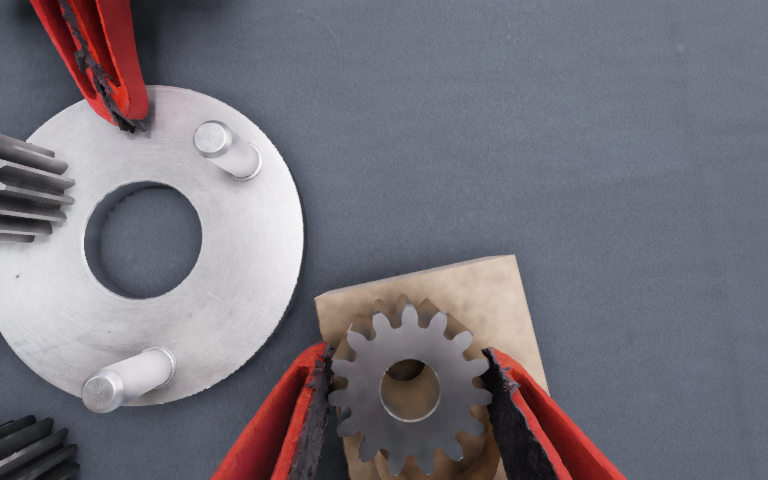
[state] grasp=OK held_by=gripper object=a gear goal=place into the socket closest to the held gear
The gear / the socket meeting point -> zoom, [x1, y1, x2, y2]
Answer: [180, 100, 560, 480]
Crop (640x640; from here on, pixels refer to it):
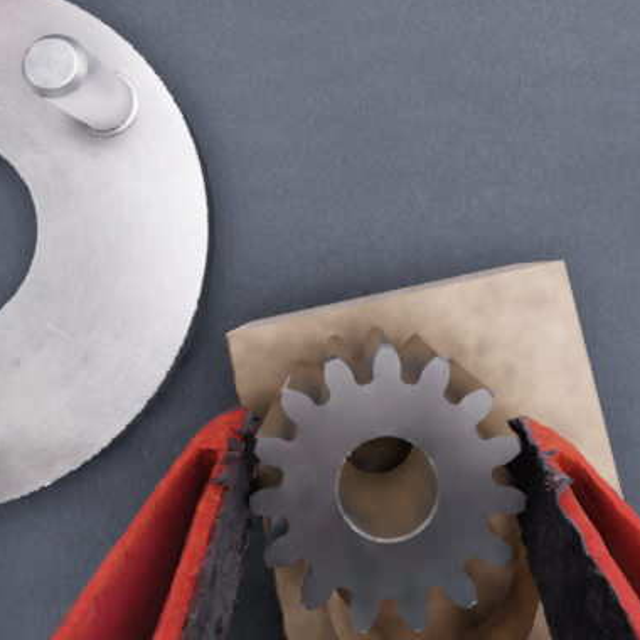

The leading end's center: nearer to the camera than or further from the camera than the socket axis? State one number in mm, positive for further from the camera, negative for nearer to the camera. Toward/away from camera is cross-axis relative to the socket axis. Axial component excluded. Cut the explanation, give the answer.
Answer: -30.5

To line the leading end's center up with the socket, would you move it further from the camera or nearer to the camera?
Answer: further

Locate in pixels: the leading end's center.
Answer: (376, 434)

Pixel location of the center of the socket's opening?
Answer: (432, 577)

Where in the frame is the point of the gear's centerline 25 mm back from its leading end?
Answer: (387, 487)

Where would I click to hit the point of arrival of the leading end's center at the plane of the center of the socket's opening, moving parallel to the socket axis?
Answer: (375, 429)

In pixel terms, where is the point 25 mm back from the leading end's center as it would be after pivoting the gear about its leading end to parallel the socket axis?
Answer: (386, 484)
